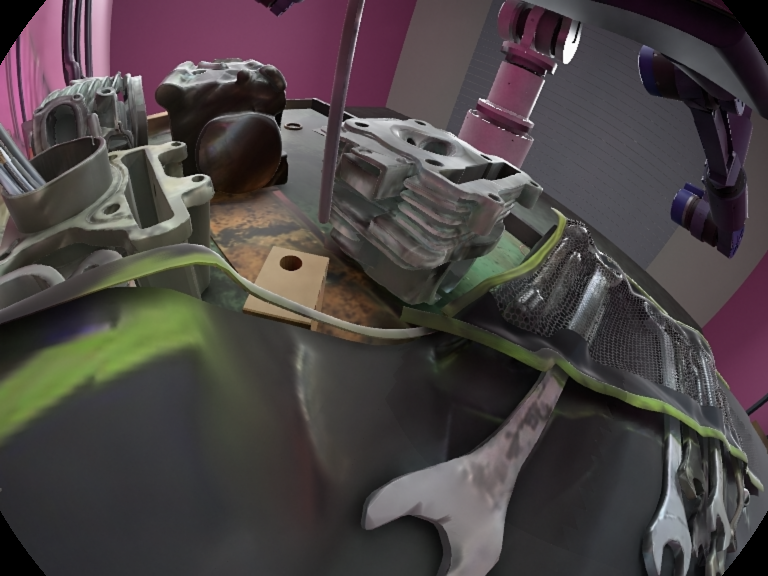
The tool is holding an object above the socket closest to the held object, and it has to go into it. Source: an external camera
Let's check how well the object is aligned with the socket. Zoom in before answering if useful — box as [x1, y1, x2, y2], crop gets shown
[250, 170, 380, 300]
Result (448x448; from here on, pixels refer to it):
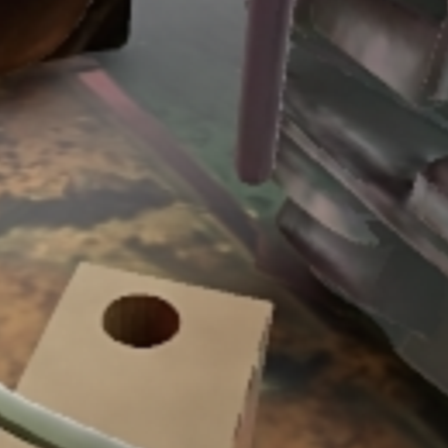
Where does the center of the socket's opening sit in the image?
[141, 320]
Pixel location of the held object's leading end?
[253, 174]
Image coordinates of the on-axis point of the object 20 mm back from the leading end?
[266, 41]
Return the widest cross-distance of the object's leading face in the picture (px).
39 px
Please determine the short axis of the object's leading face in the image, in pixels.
24 px
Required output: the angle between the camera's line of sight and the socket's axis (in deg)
48°
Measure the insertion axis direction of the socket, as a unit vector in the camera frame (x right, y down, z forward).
[-0.25, 0.69, 0.68]
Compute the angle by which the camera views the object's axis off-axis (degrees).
52°
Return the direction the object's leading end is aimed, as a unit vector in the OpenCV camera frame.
[-0.20, 0.63, 0.75]
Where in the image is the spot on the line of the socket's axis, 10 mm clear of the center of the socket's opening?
[144, 263]
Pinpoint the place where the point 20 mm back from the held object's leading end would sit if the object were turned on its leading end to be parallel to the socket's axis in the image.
[276, 36]
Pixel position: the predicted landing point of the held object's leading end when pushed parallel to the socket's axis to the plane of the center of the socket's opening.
[233, 307]
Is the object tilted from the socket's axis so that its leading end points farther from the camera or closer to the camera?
Farther
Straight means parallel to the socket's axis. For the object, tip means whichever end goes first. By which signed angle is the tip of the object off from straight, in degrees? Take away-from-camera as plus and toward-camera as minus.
+5°
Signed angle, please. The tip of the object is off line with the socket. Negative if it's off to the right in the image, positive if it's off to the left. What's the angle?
-3°
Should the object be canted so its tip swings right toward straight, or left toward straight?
Left
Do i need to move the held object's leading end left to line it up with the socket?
Yes
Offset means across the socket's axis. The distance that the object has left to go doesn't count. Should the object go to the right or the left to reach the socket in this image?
The left
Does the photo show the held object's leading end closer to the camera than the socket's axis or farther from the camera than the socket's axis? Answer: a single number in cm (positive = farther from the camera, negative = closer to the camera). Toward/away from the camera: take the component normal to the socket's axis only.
0.46
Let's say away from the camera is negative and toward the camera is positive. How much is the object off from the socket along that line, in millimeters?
-4.6 mm
